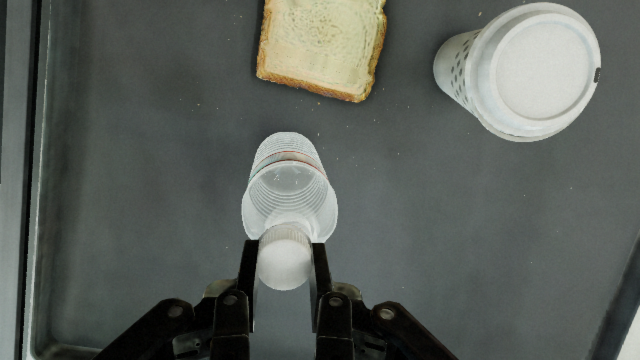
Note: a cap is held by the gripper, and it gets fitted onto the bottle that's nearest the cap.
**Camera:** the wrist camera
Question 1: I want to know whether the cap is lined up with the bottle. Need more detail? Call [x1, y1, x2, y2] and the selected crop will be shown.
[240, 190, 350, 300]
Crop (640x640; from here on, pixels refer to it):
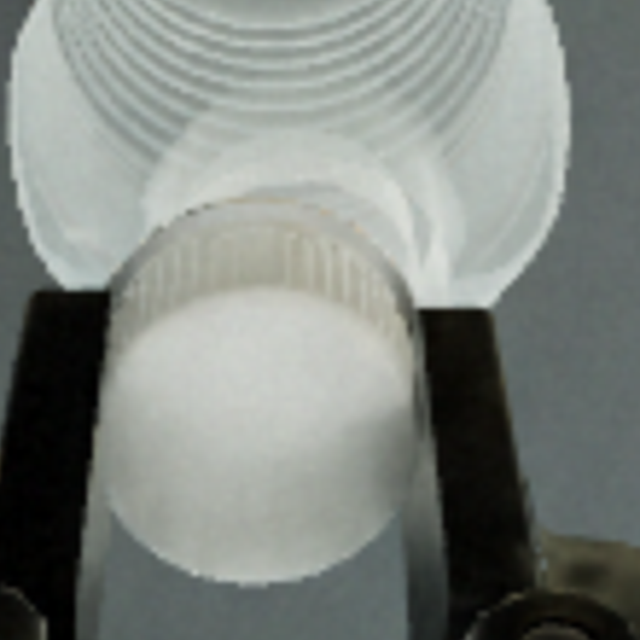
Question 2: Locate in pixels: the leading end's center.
(256, 346)
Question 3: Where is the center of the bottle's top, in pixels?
(297, 296)
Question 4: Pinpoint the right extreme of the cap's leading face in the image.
(422, 342)
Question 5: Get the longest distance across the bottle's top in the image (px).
251 px
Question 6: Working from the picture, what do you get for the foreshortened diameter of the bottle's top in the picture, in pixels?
230 px
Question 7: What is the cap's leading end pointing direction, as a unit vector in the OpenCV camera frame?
[-0.09, -0.29, 0.95]
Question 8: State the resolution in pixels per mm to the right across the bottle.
11.3
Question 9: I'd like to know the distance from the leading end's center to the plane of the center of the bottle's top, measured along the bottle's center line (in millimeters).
15 mm
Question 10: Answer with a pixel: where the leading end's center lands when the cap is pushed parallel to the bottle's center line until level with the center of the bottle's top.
(257, 276)
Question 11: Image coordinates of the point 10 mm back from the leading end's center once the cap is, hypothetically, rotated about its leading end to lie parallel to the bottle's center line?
(256, 401)
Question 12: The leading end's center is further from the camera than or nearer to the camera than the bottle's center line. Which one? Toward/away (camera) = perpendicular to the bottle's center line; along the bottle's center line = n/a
Nearer
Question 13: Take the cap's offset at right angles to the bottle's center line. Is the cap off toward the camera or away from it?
toward
